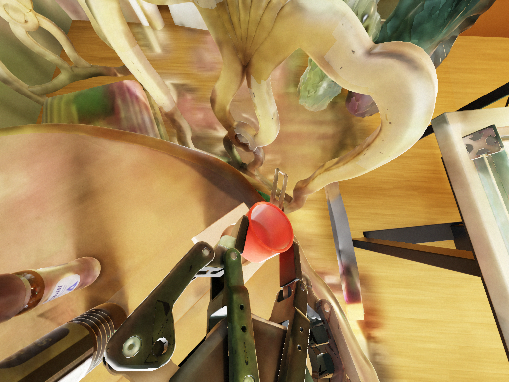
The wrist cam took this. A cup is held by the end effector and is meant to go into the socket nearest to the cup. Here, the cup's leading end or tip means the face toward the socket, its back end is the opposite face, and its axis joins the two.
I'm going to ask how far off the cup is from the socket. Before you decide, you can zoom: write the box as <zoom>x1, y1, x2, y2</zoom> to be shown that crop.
<zoom>190, 200, 290, 300</zoom>
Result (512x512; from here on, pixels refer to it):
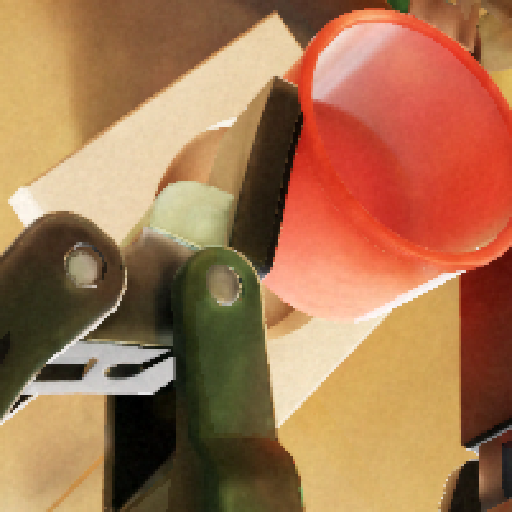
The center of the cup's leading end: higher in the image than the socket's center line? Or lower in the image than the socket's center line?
Higher
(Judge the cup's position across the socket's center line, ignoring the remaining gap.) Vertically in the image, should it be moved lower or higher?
Lower
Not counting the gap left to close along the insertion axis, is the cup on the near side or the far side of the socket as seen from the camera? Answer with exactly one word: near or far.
far
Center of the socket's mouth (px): (256, 224)
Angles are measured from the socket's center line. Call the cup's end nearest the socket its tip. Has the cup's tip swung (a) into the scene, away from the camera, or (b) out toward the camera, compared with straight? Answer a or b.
b
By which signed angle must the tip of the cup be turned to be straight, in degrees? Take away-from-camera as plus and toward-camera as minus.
+12.2°
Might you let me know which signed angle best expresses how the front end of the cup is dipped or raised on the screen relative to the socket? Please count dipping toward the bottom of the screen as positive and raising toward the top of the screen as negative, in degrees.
+16.5°
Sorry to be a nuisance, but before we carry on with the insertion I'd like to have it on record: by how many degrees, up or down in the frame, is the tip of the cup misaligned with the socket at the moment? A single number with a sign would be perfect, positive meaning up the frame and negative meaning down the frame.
-16.5°
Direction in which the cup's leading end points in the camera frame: [-0.51, 0.58, 0.64]
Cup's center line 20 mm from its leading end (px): (377, 161)
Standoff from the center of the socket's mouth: 29.6 mm
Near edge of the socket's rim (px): (150, 243)
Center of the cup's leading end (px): (325, 201)
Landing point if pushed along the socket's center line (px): (277, 210)
